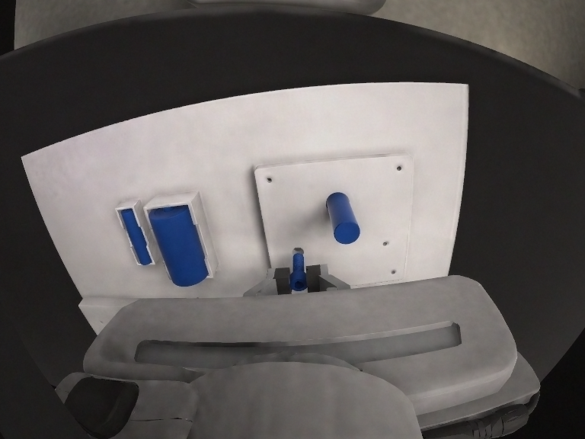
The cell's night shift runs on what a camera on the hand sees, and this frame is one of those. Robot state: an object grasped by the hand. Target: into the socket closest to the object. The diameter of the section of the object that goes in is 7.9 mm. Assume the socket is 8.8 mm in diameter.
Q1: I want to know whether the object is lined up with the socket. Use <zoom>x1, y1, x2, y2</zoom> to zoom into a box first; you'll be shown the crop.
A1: <zoom>250, 210, 350, 310</zoom>
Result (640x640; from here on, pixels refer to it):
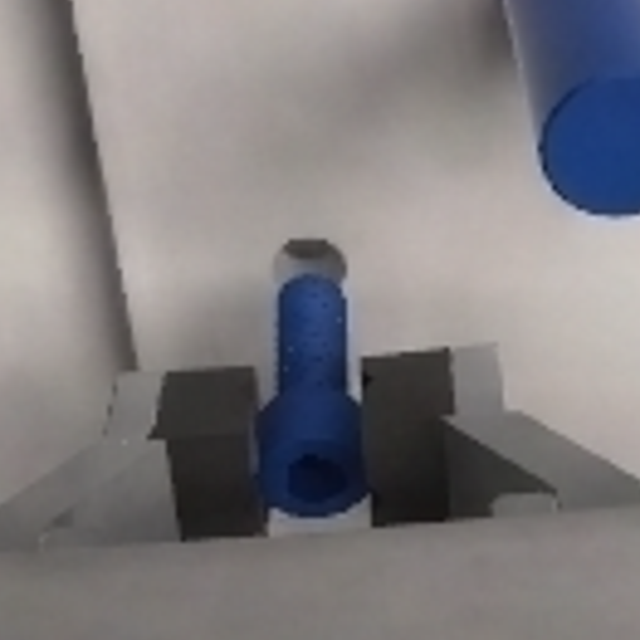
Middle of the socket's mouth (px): (308, 270)
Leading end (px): (311, 300)
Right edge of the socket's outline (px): (345, 269)
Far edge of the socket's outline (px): (309, 300)
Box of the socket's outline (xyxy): [271, 239, 345, 300]
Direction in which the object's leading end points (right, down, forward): [0.00, -0.57, 0.82]
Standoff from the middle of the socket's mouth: 11.4 mm
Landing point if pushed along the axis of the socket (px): (310, 245)
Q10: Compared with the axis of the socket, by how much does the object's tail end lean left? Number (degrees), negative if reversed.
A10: 0
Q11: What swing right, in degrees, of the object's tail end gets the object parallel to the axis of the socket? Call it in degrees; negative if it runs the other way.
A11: 0
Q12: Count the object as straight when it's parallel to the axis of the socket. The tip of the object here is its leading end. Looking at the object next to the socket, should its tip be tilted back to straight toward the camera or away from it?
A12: Its tip should be tilted back away from the camera.
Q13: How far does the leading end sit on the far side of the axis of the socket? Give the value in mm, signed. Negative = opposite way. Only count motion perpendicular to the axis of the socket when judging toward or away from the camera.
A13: -3.5
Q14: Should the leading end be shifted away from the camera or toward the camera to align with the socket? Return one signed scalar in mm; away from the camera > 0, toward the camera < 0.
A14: 3.5
